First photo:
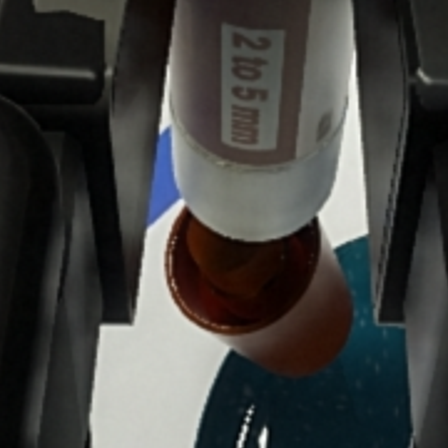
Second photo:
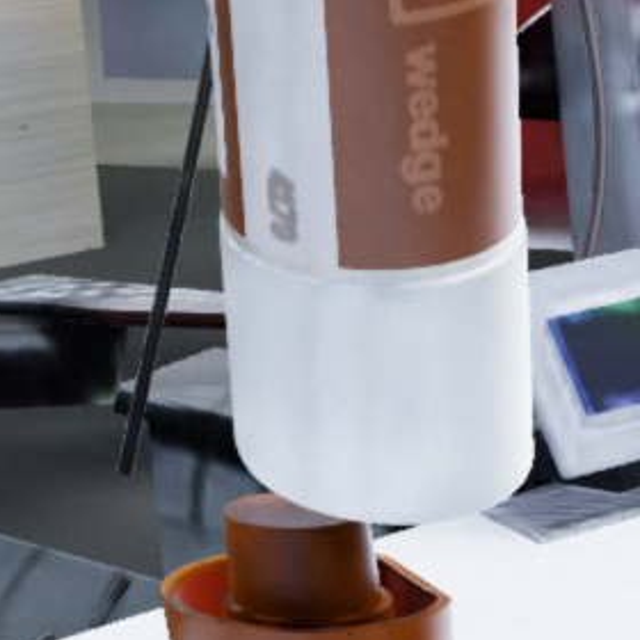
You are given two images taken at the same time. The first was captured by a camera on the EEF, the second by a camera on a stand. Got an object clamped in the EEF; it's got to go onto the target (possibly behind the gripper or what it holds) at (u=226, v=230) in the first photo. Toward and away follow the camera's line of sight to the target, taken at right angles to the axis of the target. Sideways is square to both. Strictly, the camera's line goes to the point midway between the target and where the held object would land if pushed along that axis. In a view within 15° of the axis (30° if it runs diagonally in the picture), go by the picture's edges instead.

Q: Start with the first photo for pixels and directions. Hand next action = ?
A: Tilt the object's upper end 19° to the left, pivoting on its bottom. Shift the object 5.0 mm to the left and 5.0 mm toward the bottom of the picture. Then guide it straight on.
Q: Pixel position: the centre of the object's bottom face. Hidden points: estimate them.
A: (255, 160)
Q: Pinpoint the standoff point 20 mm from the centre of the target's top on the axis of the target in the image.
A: (159, 150)
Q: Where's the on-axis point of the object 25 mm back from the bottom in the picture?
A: (261, 40)
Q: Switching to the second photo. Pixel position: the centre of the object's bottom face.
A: (380, 446)
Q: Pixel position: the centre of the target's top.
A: (294, 509)
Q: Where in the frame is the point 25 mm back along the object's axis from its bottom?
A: (361, 92)
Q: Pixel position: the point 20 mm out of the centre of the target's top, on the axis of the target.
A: (258, 212)
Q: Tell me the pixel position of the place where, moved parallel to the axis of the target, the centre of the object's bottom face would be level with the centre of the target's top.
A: (390, 525)
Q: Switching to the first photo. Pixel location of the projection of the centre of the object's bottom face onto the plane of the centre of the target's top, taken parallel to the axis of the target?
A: (269, 180)
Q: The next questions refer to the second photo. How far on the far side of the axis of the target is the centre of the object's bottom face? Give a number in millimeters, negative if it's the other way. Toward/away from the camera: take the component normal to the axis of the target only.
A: -4.0
